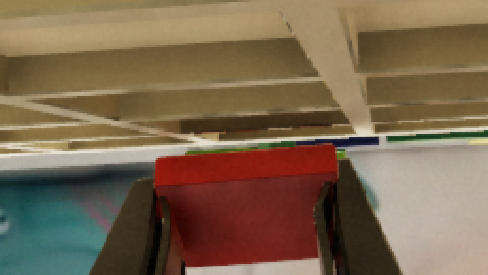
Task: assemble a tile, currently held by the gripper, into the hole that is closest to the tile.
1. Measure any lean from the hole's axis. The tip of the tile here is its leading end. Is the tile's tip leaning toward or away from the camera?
It's leaning away from the camera.
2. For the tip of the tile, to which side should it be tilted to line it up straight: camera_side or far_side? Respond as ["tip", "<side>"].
["tip", "camera_side"]
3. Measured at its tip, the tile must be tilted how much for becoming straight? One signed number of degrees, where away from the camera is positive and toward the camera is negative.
-32.2°
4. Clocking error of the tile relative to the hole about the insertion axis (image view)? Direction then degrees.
CW 4.1 deg
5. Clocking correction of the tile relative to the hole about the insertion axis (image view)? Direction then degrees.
CCW 4.1 deg
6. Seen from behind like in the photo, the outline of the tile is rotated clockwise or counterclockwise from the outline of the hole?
clockwise
